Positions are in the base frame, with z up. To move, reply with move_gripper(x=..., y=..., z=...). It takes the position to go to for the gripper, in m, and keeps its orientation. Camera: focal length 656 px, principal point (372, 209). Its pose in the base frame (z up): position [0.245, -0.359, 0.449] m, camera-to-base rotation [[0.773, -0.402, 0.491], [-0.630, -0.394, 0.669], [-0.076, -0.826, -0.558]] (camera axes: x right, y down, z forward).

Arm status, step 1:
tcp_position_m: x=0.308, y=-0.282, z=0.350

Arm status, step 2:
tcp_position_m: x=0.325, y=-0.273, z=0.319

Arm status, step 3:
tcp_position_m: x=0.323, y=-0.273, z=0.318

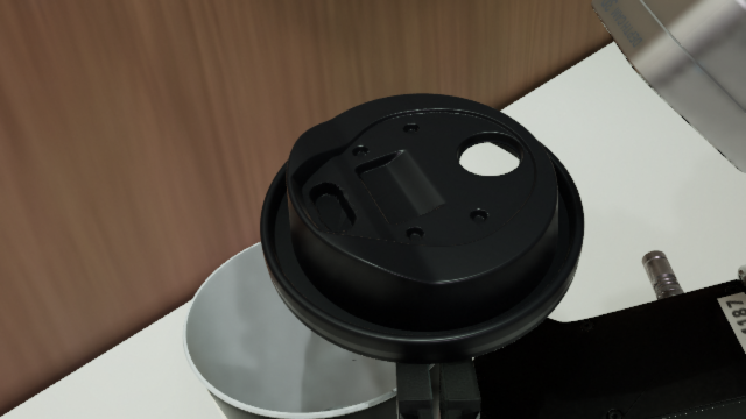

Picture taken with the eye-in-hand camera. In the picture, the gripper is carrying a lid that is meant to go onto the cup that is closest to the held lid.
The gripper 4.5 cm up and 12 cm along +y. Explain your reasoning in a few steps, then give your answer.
Now at x=0.323, y=-0.273, z=0.318
Move by x=0.000, y=0.120, z=0.045
x: 0.323 + 0.000 = 0.323
y: -0.273 + 0.120 = -0.153
z: 0.318 + 0.045 = 0.363
Final answer: move_gripper(x=0.323, y=-0.153, z=0.363)
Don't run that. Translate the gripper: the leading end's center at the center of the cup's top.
move_gripper(x=0.300, y=-0.249, z=0.287)
